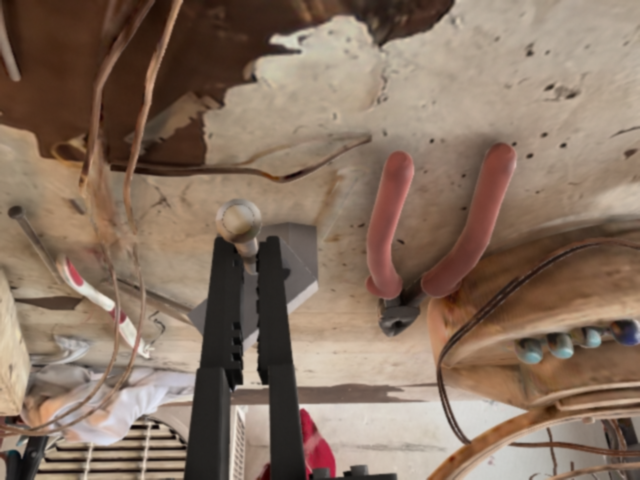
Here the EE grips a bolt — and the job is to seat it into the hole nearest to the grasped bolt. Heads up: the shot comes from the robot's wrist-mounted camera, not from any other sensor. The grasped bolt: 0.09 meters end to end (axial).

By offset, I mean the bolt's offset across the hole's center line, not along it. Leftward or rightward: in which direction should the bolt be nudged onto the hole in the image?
Rightward
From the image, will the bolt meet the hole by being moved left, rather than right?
No
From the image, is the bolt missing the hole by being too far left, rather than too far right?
Yes
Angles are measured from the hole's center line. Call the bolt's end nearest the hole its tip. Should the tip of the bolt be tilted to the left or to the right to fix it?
The tip should be tilted to the right.
